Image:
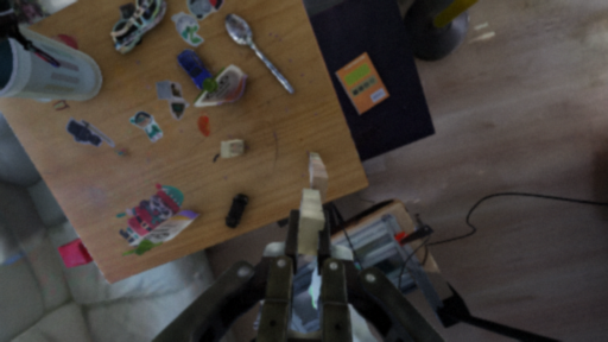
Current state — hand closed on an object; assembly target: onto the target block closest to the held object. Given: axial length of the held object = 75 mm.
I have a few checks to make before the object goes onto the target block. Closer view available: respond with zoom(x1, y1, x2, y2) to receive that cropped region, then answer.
zoom(240, 140, 360, 260)
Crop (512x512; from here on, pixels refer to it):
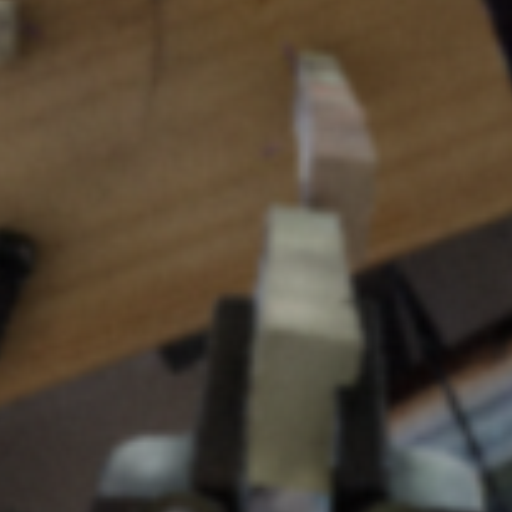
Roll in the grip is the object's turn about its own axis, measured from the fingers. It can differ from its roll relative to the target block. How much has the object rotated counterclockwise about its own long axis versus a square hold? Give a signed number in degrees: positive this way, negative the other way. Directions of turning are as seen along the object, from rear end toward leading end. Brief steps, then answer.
Across its leading end, its midline runs from [261, 256] to [327, 267]
Square in the fingers, that would run from [260, 260] to [328, 263]
So it's rolled about 7° clockwise
=> -7
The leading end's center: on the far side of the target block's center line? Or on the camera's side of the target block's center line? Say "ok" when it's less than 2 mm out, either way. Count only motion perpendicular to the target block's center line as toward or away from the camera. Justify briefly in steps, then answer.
Leading end at [294, 262], target block at [338, 213]
Gap along the axis ≈ 3.2 mm
Pushed straight on, it lands at [294, 257]
Its miss has a component of 42.0 px away from the camera
Scale that way ≈ 4.29 px/mm
Offset = 42.0 / 4.29 = 9.8 mm
=> Far side
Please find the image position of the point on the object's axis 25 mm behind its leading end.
[294, 300]
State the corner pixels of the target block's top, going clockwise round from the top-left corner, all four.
[310, 154], [379, 161], [366, 270], [299, 263]
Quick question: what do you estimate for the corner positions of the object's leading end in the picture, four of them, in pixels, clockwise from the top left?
[269, 203], [337, 213], [318, 319], [252, 309]
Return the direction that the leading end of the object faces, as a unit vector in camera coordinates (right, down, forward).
[0.02, -0.17, 0.99]
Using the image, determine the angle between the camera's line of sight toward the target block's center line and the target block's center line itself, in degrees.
16
